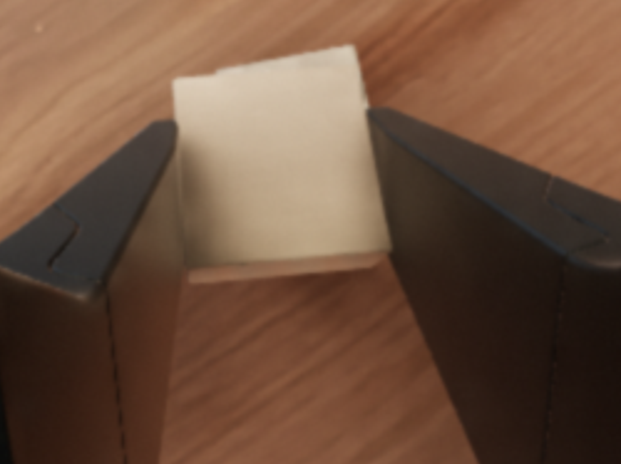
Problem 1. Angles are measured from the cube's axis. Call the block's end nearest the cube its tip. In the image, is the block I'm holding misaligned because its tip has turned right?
No

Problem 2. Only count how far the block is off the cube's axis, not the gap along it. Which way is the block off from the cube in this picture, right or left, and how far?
Left, 8.2 mm

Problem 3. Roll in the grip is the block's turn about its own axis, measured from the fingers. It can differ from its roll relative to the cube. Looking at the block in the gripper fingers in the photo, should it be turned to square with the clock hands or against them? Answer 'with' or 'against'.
with

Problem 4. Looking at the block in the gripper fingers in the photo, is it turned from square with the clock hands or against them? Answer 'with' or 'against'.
against

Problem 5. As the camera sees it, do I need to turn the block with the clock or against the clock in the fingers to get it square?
with

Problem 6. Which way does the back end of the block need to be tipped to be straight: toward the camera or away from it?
The back end needs to be tipped away from the camera.

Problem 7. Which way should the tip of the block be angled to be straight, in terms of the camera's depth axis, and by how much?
Toward the camera, 10.2°

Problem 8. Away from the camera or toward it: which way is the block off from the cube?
toward

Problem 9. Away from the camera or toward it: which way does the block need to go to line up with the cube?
away
